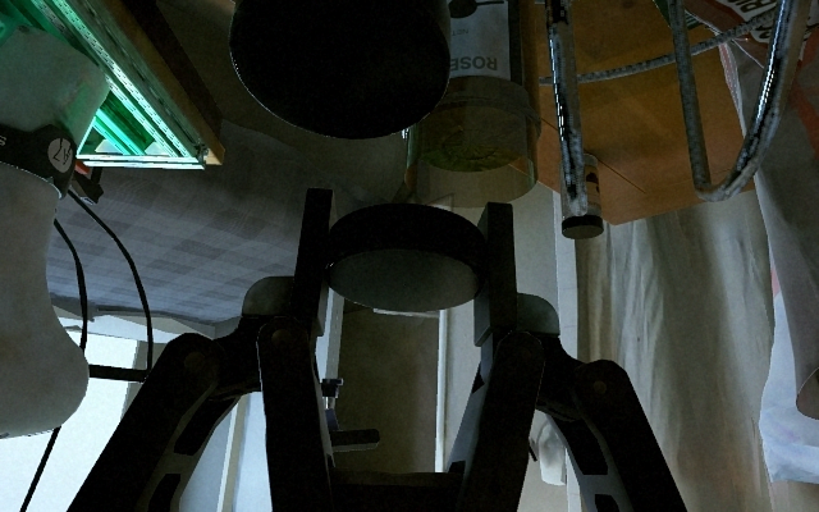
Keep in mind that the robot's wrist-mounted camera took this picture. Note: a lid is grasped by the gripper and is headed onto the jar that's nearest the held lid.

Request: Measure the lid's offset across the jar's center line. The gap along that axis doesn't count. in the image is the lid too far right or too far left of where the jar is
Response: too far left

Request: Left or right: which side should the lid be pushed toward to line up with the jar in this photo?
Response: right

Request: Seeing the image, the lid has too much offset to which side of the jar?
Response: The left

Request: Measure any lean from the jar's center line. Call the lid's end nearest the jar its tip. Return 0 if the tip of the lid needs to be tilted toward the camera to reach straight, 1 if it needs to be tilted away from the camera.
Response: 0

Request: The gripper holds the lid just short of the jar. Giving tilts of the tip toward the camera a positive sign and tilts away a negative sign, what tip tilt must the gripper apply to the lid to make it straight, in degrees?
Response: +8°

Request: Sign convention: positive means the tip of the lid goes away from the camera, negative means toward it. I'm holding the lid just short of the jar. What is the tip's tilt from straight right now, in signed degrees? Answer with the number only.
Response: 8
